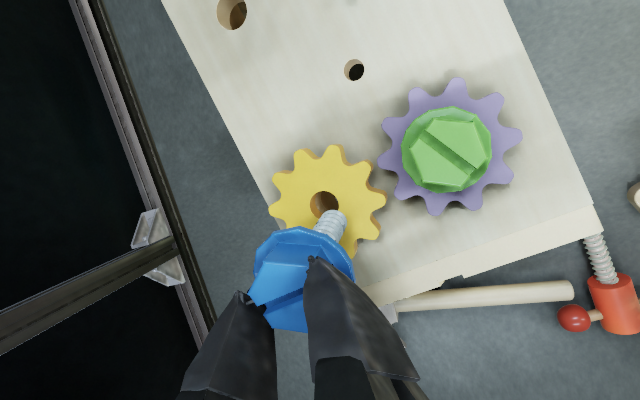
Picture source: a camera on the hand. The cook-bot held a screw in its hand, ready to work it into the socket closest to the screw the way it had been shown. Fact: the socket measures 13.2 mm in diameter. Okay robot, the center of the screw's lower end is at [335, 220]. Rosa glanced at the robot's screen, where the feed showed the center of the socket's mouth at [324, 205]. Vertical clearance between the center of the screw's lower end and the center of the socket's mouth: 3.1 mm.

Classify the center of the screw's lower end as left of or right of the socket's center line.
right
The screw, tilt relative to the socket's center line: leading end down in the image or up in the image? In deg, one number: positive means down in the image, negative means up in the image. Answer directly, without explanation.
-8
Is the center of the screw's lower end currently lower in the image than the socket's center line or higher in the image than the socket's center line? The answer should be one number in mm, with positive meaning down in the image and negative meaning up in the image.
5.6
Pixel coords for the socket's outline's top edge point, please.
[324, 191]
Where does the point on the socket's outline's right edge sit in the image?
[338, 206]
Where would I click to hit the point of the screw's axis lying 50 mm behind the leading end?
[299, 285]
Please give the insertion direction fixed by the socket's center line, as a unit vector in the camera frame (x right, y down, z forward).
[0.26, -0.21, 0.94]
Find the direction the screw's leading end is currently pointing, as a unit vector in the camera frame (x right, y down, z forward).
[0.26, -0.34, 0.90]
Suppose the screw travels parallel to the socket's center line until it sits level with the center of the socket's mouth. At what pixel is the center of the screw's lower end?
[337, 218]
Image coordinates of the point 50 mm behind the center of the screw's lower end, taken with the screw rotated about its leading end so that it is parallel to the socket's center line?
[299, 264]
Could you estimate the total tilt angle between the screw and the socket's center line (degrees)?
8 degrees
